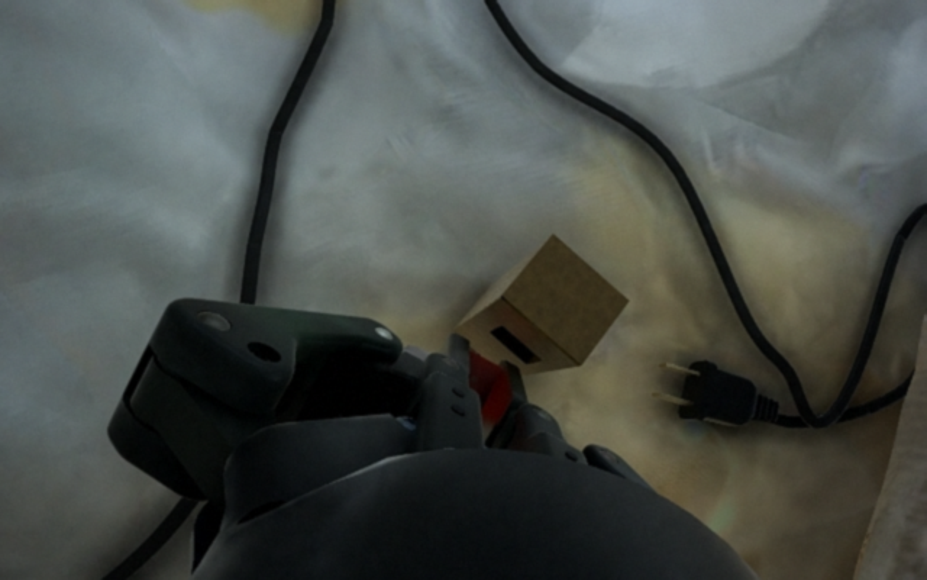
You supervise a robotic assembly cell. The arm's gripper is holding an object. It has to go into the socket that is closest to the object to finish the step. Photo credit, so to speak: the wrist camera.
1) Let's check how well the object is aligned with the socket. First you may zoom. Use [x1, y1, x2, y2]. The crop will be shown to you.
[440, 250, 590, 400]
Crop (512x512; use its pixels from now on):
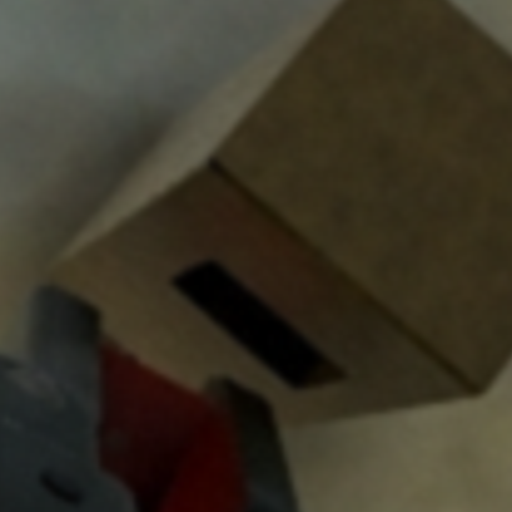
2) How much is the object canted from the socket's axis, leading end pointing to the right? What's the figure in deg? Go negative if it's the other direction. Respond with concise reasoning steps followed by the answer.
Leading end at (134, 375)
10 mm back along its center line: (88, 465)
If it were straight, that would be at (69, 453)
The difference has a component of 22.4 px to the right
At about 10.39 px/mm, that's 22.4 / 10.39 = 2.2 mm
Its tail end leans asin(2.2 / 10) = 13° that way, so its leading end points to the left
So: -13
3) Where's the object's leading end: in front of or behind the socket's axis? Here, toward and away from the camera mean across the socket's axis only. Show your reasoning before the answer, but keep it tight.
Leading end at (134, 375), socket at (254, 327)
Gap along the axis ≈ 9.8 mm
Pushed straight in, it lands at (195, 300)
Its miss has a component of 17.0 px away from the viewer
Scale that way ≈ 2.62 px/mm
Offset = 17.0 / 2.62 = 6.5 mm
So: Behind
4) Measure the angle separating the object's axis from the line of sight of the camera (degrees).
78°
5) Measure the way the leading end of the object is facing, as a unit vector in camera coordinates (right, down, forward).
[0.45, -0.84, 0.30]
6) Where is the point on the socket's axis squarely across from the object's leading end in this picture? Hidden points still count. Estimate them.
(192, 404)
